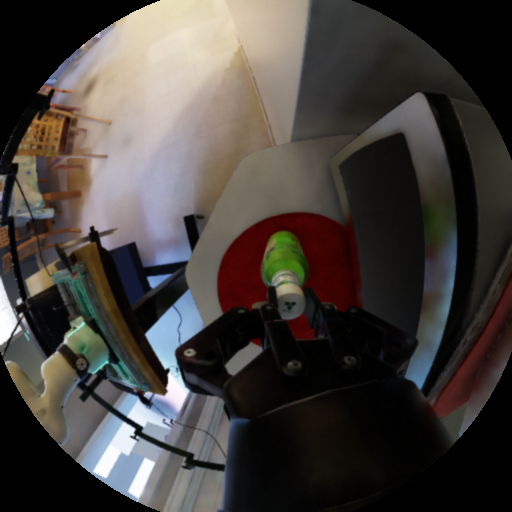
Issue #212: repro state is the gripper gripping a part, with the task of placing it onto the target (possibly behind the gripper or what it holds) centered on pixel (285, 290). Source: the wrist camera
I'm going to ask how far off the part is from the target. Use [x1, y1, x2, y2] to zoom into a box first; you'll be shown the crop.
[250, 240, 350, 340]
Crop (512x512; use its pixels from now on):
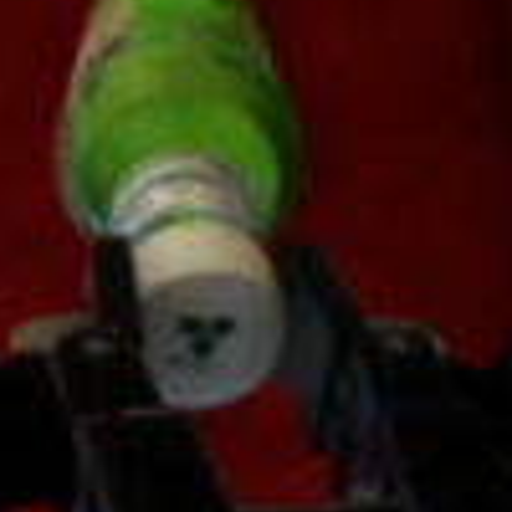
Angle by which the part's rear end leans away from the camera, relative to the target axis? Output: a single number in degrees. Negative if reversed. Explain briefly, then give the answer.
If it were straight, the part would be seen about 29° from end-on
It's seen about 33° from end-on
Its rear end leans 33 - 29 = 4° away from the camera, so its leading end points toward the camera
So: 4
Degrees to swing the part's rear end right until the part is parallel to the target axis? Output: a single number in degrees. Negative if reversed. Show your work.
Leading end at (192, 289)
10 mm back along its center line: (199, 319)
If it were straight, that would be at (193, 316)
The difference has a component of 5.3 px right
At about 5.66 px/mm, that's 5.3 / 5.66 = 0.9 mm
Its rear end leans asin(0.9 / 10) = 5° that way, so its leading end points left
So: -5
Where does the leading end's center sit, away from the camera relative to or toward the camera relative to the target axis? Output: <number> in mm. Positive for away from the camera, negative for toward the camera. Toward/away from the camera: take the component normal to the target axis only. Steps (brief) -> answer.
Leading end at (192, 289), target at (184, 258)
Gap along the axis ≈ 23.5 mm
Pushed straight on, it lands at (189, 235)
Its miss has a component of 23.0 px toward the camera
Scale that way ≈ 4.28 px/mm
Offset = 23.0 / 4.28 = 5.4 mm
So: -5.4
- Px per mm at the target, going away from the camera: 4.2
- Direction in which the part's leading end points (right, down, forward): [0.02, -0.34, 0.94]
